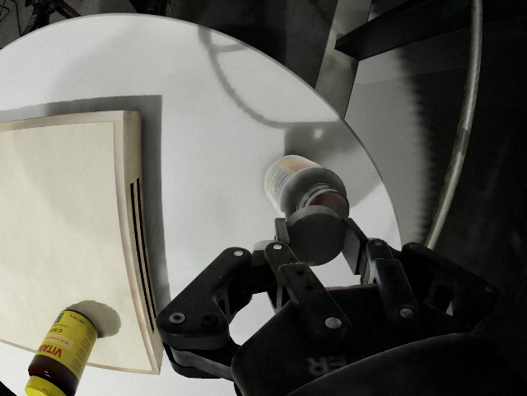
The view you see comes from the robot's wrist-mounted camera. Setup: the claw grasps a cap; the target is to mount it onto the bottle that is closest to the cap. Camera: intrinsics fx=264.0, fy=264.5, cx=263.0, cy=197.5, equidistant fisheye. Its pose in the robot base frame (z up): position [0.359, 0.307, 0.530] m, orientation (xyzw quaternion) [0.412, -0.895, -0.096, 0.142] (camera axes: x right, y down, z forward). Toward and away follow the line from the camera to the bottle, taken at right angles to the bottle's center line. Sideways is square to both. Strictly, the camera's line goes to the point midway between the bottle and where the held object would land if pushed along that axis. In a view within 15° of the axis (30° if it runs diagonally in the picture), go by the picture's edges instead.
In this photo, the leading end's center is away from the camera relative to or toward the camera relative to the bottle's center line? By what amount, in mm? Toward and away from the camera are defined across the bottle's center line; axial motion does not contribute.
Toward, 5.6 mm
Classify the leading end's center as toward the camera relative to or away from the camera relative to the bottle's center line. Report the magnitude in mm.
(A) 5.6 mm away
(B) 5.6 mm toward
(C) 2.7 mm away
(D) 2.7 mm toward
B
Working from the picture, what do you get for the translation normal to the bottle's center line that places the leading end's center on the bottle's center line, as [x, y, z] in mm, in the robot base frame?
[-4.0, -16.5, 0.0]
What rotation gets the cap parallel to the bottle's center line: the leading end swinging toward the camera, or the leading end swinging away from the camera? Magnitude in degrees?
Toward, 1 degree
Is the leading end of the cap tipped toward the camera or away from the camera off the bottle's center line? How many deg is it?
Away, 1 degree
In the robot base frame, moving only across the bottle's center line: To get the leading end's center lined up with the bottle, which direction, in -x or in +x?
-x
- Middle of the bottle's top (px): [328, 214]
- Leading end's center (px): [313, 232]
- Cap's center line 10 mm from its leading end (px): [315, 240]
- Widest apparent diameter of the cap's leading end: 61 px
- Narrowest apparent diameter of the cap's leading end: 51 px
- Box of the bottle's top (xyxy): [305, 190, 350, 236]
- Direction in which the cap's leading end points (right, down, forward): [-0.02, -0.41, 0.91]
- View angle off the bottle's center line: 32 degrees
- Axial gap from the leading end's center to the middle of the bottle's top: 11.7 mm
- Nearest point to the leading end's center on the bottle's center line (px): [335, 220]
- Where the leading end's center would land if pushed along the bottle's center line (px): [307, 225]
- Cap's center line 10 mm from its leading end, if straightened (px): [318, 239]
